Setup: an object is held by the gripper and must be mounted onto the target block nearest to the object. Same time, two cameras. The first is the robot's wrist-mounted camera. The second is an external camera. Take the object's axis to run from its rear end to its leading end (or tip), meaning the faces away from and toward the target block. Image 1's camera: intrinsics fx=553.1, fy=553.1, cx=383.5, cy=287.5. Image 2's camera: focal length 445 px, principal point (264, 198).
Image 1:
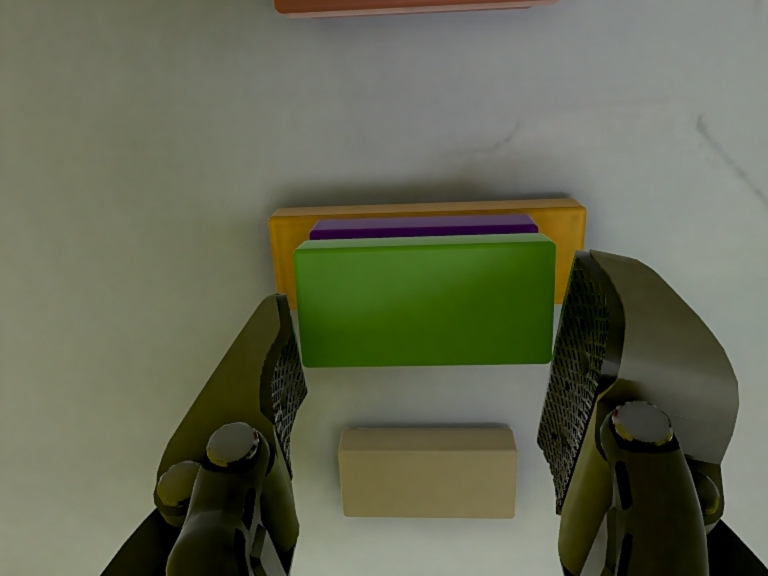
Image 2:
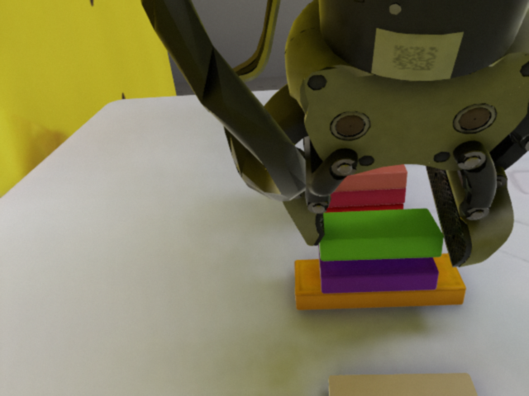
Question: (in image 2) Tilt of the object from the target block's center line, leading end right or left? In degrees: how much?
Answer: Right, 0.5°
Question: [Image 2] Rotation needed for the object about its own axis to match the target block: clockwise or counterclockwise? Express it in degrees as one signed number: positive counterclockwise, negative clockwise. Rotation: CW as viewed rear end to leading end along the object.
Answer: -0.3
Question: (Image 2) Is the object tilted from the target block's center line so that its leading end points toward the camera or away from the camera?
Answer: Toward
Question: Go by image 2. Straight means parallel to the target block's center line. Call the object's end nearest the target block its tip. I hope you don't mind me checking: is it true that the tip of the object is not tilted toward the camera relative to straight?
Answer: No
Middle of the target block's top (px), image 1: (423, 281)
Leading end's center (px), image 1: (423, 293)
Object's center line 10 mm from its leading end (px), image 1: (423, 304)
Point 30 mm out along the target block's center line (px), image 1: (423, 330)
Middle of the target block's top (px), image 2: (375, 255)
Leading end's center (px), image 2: (375, 244)
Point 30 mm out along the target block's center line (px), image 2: (377, 209)
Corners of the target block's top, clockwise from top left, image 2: (317, 241), (425, 236), (440, 272), (320, 277)
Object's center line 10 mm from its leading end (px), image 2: (376, 227)
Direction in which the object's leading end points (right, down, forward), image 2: [0.08, 0.90, 0.44]
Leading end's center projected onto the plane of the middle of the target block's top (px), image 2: (375, 256)
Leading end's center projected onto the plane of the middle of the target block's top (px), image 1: (423, 281)
